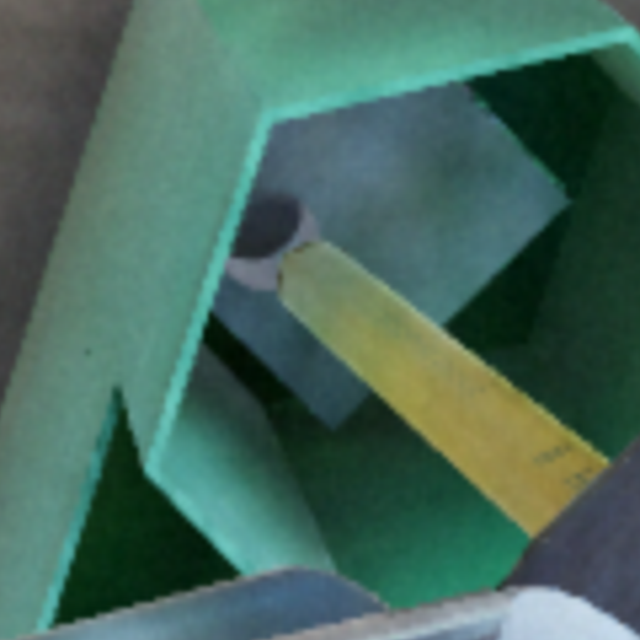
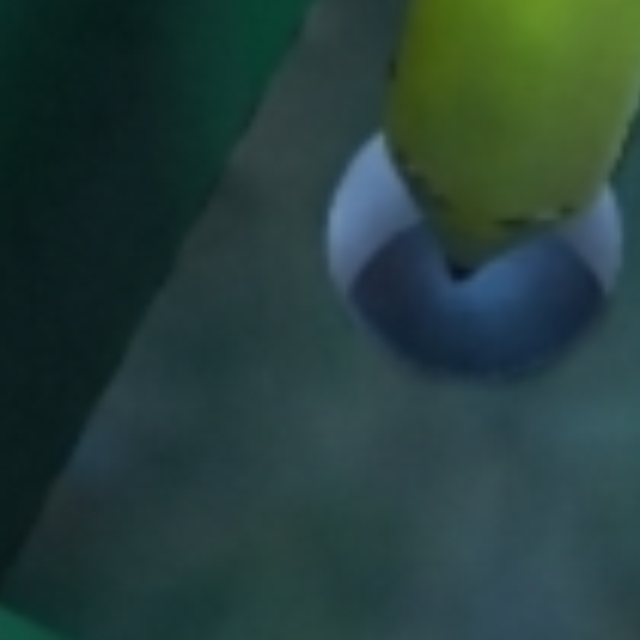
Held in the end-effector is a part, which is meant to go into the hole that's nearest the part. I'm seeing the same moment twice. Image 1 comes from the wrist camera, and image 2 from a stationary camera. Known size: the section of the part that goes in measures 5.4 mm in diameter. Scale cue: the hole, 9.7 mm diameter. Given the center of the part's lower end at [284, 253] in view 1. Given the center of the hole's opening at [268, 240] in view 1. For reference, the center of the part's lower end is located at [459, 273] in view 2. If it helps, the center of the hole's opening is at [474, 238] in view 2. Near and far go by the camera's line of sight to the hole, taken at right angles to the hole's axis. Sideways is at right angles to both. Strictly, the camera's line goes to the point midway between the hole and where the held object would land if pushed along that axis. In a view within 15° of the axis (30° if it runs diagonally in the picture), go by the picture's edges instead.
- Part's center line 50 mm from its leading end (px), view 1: [396, 350]
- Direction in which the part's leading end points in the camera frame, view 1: [-0.21, -0.10, 0.97]
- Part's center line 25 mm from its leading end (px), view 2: [536, 19]
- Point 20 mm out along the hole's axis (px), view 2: [469, 28]
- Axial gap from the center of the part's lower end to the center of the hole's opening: 1 mm
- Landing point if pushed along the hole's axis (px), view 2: [459, 284]
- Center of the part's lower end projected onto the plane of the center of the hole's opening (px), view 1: [282, 250]

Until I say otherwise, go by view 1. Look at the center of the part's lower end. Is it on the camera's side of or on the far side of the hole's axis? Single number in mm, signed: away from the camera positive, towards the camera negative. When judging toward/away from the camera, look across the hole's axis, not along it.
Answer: 2

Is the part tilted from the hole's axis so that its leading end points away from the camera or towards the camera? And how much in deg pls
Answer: Away, 3 degrees

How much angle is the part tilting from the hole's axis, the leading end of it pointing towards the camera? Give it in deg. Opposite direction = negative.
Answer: -3

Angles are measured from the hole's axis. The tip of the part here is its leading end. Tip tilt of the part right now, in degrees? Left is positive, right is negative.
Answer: +5°

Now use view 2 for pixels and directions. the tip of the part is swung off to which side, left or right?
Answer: left

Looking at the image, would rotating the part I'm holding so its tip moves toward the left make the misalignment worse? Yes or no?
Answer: Yes
